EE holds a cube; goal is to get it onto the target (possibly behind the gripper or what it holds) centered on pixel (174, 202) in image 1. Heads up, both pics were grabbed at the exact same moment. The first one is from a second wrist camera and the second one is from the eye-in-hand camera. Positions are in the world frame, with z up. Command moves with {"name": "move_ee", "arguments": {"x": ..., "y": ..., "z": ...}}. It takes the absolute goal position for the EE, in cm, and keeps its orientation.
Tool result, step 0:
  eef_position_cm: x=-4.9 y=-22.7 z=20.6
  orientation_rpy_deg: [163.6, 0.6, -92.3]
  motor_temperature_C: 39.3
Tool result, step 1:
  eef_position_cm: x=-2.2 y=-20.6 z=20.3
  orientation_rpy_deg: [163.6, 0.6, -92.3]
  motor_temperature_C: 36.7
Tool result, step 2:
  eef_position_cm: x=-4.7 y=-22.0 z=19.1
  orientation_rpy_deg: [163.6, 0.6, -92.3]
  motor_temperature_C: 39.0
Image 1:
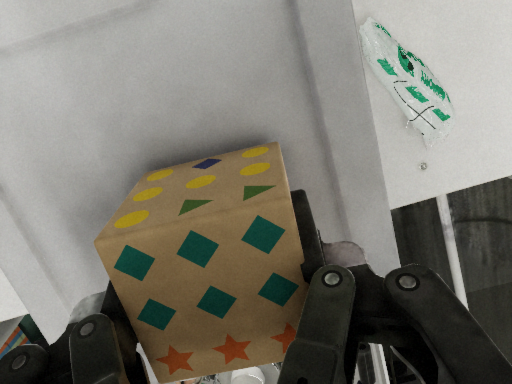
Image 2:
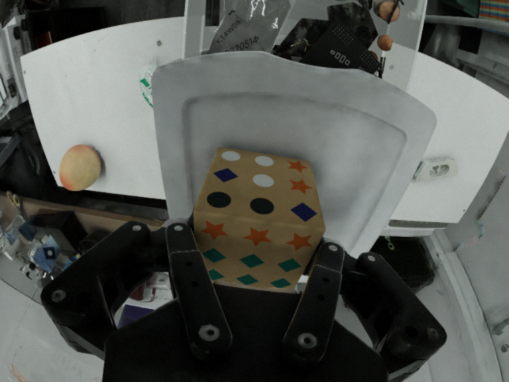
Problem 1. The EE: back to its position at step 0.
{"name": "move_ee", "arguments": {"x": -4.9, "y": -22.7, "z": 20.6}}
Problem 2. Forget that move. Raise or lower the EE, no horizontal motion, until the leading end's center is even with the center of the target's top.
{"name": "move_ee", "arguments": {"x": -4.7, "y": -22.0, "z": 18.8}}
